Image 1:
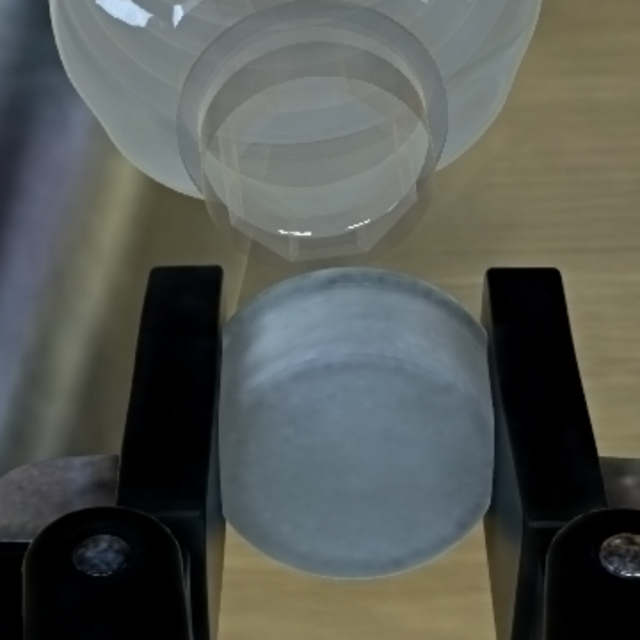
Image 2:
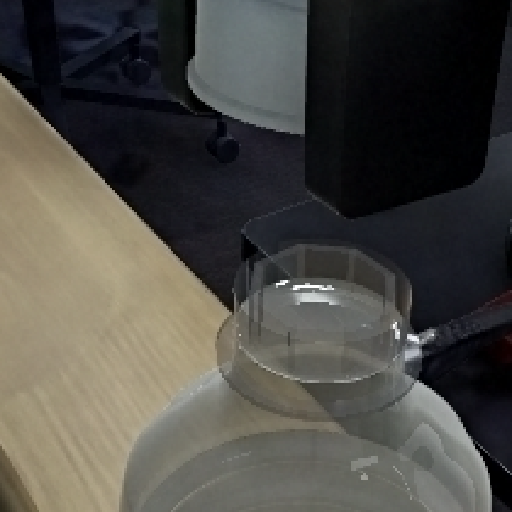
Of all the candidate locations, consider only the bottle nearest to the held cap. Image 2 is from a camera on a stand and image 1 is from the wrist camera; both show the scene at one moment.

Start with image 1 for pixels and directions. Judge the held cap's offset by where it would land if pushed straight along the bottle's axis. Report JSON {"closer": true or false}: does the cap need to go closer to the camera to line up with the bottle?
{"closer": true}
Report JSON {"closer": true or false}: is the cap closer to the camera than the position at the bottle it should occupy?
{"closer": false}
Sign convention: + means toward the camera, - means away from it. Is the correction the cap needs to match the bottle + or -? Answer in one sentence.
The correction is +.
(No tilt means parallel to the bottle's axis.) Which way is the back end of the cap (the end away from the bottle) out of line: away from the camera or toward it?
Toward it
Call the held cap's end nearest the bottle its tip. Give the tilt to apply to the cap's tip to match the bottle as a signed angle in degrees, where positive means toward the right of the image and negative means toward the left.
-3°
